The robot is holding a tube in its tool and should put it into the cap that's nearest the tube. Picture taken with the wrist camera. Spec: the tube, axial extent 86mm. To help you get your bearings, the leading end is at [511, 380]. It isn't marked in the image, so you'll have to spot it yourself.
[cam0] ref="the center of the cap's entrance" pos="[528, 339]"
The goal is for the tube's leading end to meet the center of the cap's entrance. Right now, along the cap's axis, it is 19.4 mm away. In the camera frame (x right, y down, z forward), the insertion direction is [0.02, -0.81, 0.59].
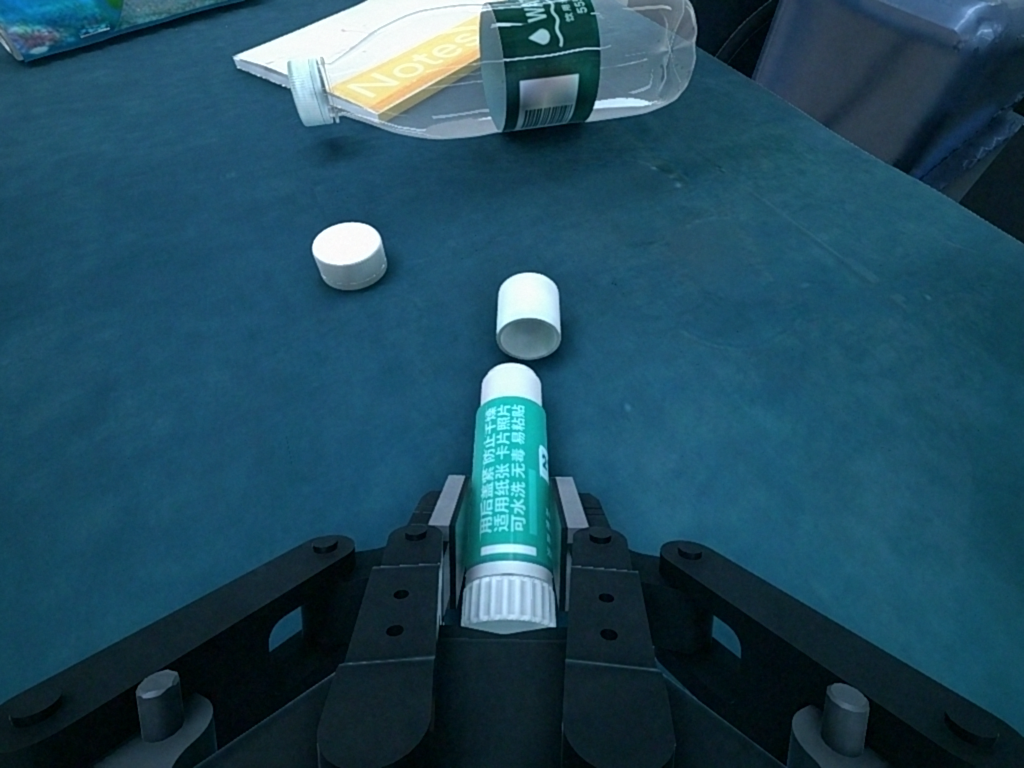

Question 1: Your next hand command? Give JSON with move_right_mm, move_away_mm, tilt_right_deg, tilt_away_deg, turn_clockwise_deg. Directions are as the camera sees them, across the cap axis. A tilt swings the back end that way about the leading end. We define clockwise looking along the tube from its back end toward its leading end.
{"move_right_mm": 6.2, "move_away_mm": -0.3, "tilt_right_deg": -1, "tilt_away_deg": 4, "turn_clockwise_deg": 0}
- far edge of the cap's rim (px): [527, 357]
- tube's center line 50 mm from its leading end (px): [509, 505]
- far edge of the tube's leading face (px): [511, 395]
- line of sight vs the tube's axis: 49°
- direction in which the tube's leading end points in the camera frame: [0.01, -0.76, 0.65]
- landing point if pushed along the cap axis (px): [512, 340]
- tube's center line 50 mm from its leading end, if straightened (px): [508, 510]
